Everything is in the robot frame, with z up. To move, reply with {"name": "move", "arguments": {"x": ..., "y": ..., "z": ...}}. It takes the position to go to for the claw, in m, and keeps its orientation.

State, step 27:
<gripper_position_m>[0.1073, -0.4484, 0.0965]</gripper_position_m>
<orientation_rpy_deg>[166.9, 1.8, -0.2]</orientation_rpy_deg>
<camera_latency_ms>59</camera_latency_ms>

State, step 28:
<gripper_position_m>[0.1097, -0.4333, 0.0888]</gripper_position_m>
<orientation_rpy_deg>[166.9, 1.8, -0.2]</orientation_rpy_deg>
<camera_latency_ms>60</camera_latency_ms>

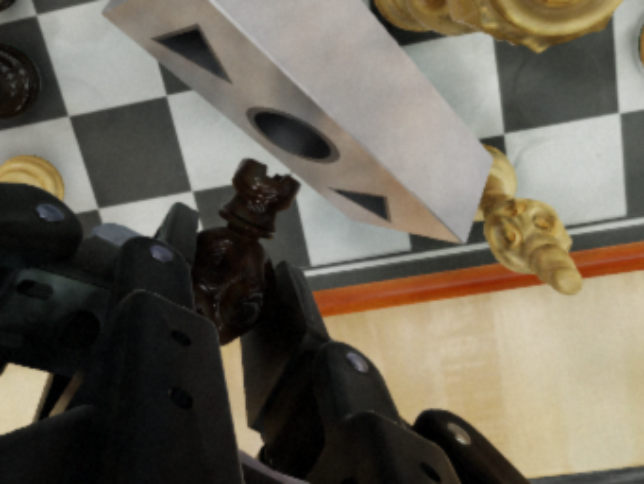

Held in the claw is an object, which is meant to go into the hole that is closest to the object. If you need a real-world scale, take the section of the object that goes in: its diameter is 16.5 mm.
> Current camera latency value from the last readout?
60 ms

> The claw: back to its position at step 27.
{"name": "move", "arguments": {"x": 0.1073, "y": -0.4484, "z": 0.0965}}
